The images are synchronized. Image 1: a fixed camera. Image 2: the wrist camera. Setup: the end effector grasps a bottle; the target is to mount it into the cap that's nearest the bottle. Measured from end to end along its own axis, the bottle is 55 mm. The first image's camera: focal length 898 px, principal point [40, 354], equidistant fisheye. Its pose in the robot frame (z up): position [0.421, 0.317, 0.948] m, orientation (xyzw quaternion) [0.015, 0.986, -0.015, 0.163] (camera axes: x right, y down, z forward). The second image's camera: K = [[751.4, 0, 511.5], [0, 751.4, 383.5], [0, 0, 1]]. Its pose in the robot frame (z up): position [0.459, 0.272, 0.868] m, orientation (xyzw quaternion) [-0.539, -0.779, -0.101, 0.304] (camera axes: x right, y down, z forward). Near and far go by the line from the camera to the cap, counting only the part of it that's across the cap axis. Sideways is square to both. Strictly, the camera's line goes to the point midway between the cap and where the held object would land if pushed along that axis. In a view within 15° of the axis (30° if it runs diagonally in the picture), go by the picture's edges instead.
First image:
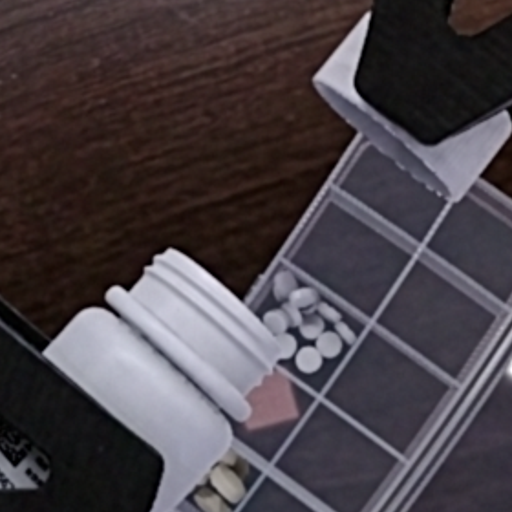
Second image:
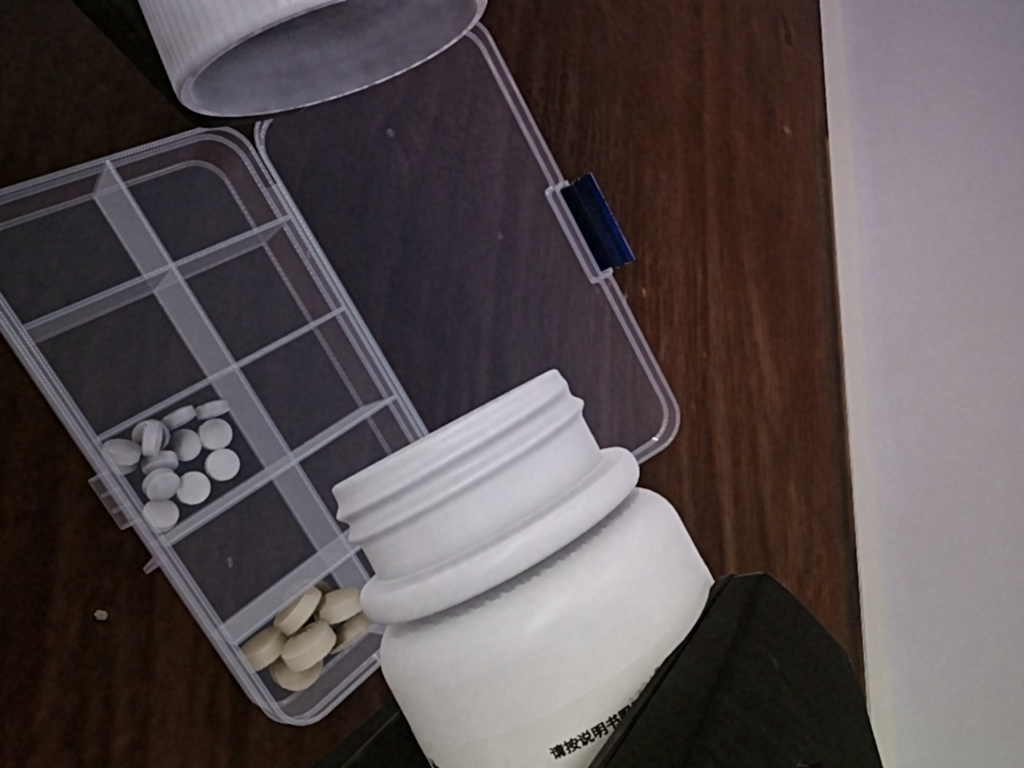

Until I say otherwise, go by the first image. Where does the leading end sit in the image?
[226, 300]

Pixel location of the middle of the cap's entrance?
[384, 141]

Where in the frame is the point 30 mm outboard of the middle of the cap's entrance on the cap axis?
[265, 285]

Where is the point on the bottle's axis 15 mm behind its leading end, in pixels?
[164, 369]

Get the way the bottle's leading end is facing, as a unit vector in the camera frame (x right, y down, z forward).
[0.67, -0.74, -0.08]

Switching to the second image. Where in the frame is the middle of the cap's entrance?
[338, 57]

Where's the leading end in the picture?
[446, 426]

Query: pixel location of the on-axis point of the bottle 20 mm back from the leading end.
[541, 603]

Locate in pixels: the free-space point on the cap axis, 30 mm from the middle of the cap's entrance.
[450, 358]

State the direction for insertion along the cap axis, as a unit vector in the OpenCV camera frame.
[-0.33, -0.92, -0.19]

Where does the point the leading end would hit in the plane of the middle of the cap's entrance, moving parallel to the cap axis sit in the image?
[308, 61]

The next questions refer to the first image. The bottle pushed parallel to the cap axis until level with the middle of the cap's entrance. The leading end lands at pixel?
[369, 128]

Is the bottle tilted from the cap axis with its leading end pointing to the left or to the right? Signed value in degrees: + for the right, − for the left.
+1.7

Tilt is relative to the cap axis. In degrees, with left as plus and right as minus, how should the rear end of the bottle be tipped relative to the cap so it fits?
-1.7°

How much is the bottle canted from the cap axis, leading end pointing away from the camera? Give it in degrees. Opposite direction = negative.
+13.4

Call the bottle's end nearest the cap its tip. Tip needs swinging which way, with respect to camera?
Toward the camera.

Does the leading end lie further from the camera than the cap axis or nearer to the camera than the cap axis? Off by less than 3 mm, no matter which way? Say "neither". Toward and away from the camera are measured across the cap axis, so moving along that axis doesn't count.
neither

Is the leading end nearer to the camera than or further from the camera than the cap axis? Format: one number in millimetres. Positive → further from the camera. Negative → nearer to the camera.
0
